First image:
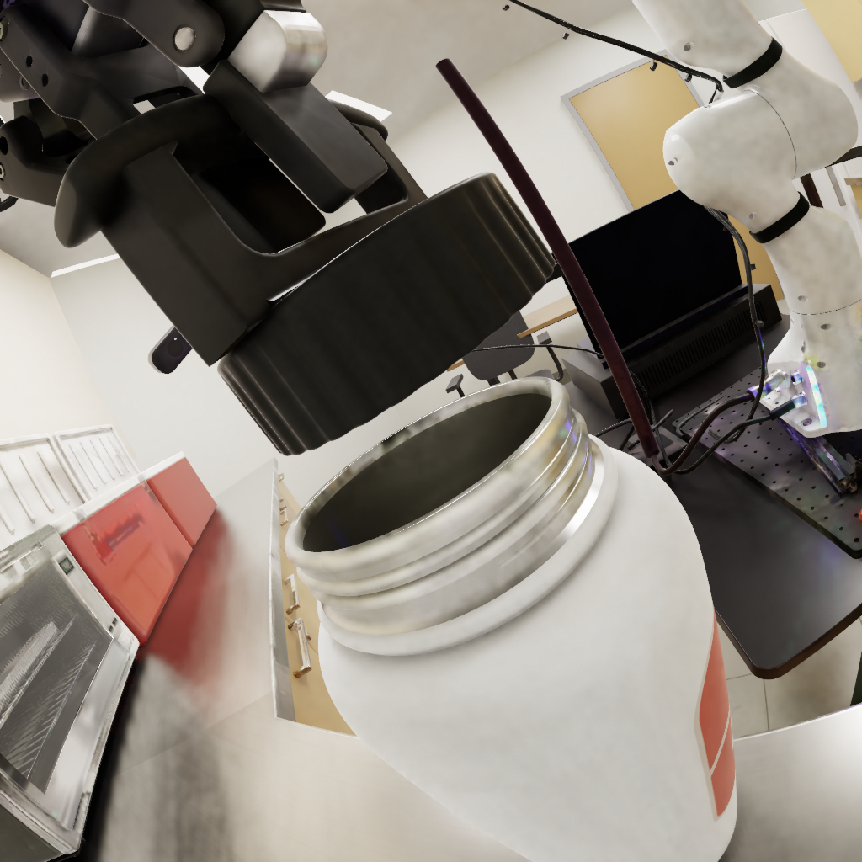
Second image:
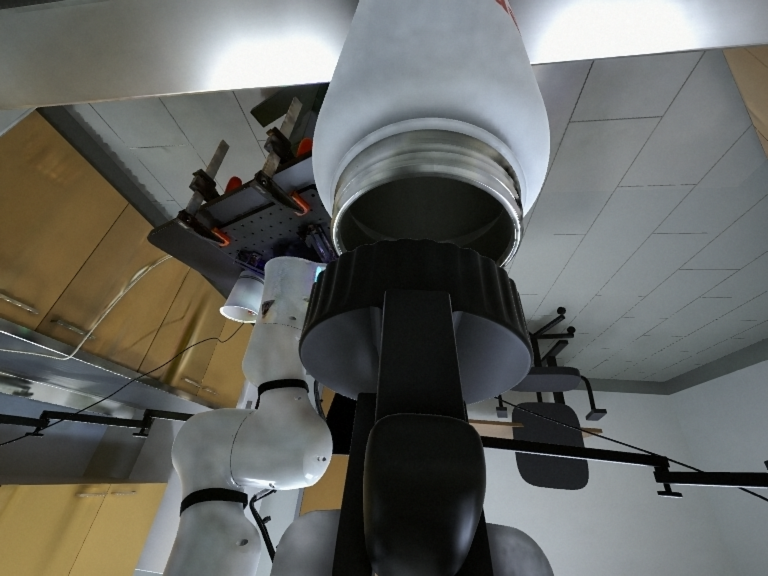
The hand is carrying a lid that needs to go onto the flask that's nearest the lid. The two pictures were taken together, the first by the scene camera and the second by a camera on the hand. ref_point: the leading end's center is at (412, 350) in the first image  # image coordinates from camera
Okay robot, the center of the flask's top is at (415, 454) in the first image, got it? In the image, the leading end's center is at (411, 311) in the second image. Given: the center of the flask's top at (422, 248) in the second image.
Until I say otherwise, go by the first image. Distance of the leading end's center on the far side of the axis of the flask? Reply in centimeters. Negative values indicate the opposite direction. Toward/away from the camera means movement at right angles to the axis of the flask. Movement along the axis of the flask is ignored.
0.93
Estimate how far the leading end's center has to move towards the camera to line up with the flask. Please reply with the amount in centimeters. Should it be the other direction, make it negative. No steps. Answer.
0.93
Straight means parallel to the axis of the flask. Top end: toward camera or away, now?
toward
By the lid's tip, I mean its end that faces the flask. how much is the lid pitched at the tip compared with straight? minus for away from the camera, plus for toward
-6°
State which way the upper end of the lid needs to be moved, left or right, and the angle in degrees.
Right, 5 degrees
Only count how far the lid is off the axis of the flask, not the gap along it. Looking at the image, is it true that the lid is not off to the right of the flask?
No
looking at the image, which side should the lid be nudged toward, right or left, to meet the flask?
left
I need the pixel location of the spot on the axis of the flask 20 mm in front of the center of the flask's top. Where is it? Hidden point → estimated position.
(362, 366)
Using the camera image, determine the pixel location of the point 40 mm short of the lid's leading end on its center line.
(302, 196)
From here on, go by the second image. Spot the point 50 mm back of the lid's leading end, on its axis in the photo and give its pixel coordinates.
(406, 479)
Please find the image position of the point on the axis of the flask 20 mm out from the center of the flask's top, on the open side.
(421, 299)
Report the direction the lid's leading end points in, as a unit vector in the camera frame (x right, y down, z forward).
[0.09, -0.76, 0.64]
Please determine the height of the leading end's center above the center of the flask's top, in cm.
1.73 cm
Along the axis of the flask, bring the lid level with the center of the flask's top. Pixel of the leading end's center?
(413, 270)
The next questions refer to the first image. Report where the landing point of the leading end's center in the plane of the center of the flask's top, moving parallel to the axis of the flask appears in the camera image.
(452, 420)
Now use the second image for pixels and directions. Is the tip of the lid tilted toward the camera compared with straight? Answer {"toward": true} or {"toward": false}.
{"toward": false}
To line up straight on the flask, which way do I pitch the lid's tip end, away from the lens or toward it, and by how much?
Toward the lens, 8°
